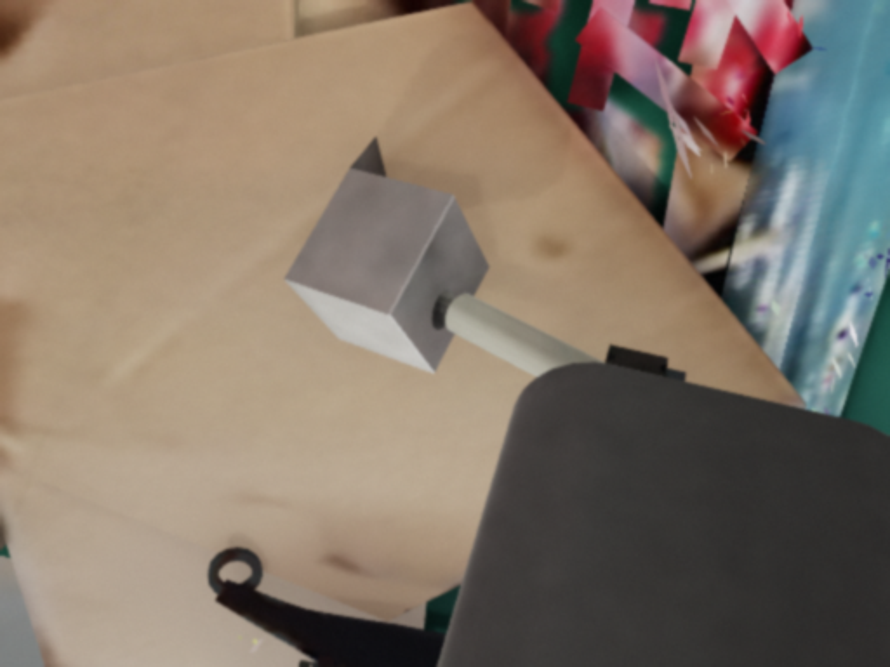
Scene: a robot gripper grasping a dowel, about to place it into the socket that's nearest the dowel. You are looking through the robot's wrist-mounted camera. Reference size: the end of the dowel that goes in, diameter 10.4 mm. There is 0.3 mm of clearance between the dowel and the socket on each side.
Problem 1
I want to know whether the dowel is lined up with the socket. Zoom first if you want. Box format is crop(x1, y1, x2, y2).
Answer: crop(320, 190, 520, 390)
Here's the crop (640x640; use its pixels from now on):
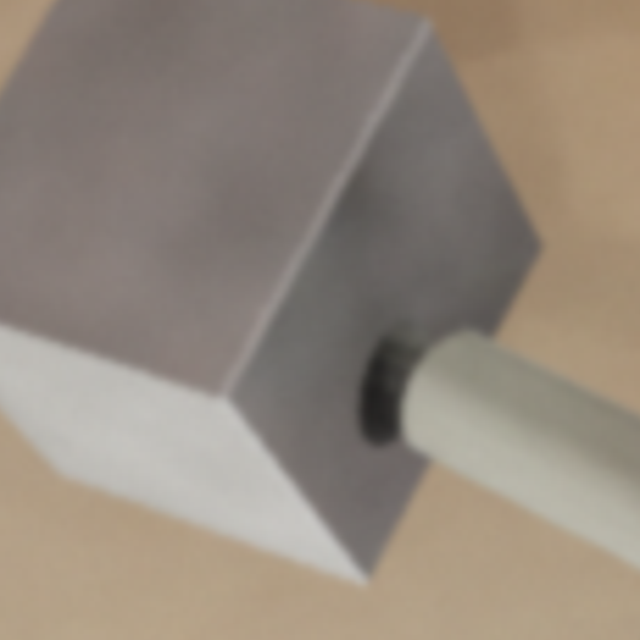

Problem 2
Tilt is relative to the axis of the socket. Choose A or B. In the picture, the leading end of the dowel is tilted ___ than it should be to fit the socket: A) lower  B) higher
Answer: B

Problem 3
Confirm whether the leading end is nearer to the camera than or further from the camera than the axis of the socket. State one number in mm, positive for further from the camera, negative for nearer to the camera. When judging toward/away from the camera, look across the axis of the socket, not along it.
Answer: -4.8

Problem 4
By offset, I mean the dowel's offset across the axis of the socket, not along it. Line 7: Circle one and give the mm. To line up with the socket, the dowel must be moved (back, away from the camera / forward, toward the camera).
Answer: Back, away from the camera, 4.8 mm

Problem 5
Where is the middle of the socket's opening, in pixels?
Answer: (395, 381)

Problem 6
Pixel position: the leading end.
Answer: (434, 384)

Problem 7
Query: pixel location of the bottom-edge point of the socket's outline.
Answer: (374, 446)

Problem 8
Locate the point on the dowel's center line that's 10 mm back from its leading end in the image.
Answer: (535, 436)

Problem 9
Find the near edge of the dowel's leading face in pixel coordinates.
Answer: (405, 375)

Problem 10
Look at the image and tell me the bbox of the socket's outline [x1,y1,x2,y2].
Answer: [359, 316, 430, 446]

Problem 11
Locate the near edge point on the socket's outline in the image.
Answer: (365, 372)

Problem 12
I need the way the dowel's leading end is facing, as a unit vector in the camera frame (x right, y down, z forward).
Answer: [-0.79, -0.43, 0.43]

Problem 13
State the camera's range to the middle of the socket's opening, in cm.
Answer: 22.9 cm

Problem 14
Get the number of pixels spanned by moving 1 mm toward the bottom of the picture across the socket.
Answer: 12.0

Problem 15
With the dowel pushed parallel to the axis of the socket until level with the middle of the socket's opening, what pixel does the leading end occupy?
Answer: (372, 364)

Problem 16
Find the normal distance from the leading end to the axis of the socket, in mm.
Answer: 4.8
